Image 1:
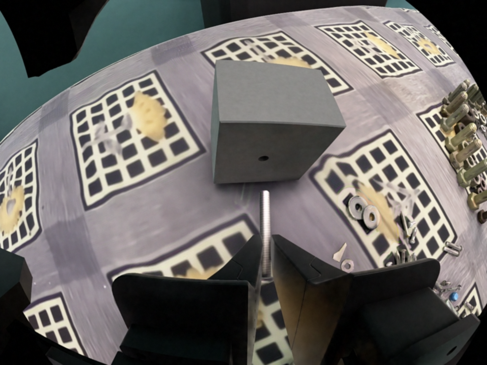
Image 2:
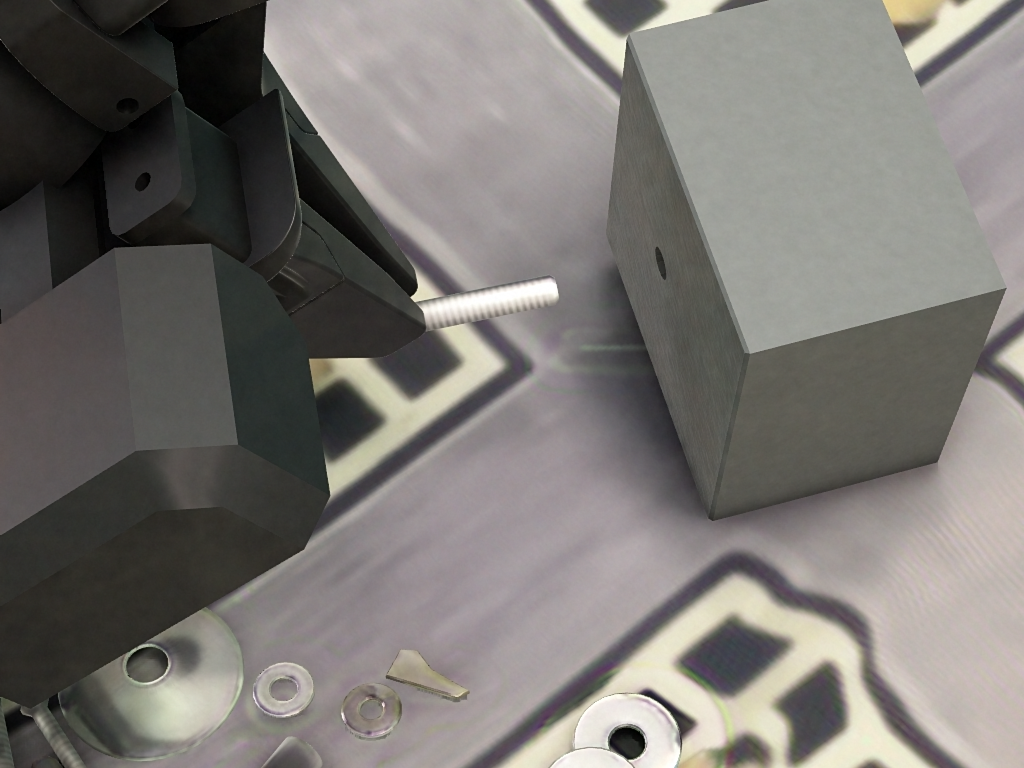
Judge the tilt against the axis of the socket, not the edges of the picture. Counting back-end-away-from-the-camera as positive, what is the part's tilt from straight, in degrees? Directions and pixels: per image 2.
7 degrees
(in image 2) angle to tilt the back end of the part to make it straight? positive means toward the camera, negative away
+7°
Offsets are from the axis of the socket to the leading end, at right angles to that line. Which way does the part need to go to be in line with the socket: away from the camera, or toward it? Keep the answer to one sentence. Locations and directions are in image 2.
It needs to go toward the camera.
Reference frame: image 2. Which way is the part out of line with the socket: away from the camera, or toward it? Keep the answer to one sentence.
It is out of line away from the camera.
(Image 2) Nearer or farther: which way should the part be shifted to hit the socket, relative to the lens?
Nearer
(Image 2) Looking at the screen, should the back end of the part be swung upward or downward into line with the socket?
downward
